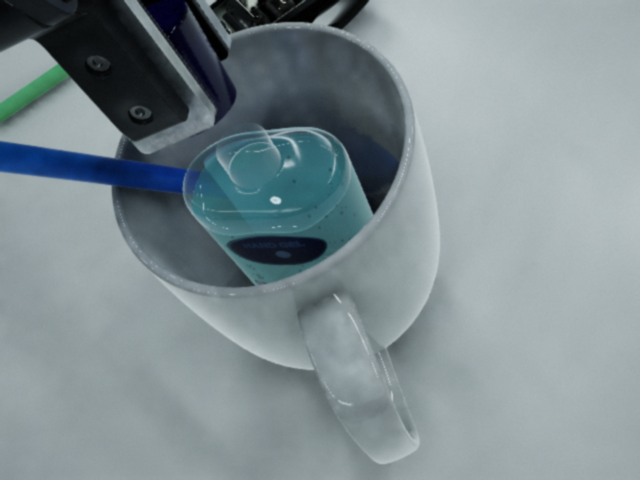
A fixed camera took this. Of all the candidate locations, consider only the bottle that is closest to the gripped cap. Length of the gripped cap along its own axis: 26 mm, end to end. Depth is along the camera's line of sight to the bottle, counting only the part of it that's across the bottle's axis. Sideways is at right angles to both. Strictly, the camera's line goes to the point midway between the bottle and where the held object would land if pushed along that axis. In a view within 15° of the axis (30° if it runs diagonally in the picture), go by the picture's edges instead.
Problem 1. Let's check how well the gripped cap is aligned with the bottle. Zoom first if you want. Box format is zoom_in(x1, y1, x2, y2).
zoom_in(130, 40, 340, 250)
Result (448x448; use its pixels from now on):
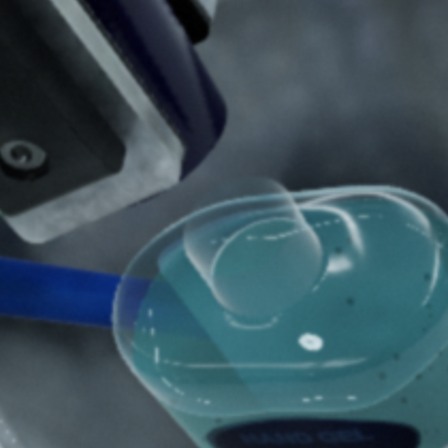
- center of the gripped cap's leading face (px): (146, 147)
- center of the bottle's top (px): (265, 269)
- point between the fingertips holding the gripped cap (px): (121, 118)
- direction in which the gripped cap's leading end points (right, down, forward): [0.38, 0.62, 0.68]
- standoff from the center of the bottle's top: 0.0226 m
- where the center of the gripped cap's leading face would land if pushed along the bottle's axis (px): (215, 249)

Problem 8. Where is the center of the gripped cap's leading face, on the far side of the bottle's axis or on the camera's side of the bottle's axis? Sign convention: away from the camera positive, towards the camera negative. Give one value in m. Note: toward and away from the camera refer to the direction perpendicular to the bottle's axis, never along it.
0.0076

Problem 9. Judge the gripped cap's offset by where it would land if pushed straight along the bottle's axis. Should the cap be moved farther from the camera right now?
No

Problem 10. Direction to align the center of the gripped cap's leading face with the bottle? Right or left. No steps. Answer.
right

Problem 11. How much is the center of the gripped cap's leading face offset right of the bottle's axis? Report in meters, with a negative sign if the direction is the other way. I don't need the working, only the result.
-0.0040

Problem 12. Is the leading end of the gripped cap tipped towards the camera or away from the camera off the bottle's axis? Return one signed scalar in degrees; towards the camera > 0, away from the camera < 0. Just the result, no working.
14.9

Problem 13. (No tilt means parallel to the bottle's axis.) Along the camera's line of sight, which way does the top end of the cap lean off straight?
Away from the camera
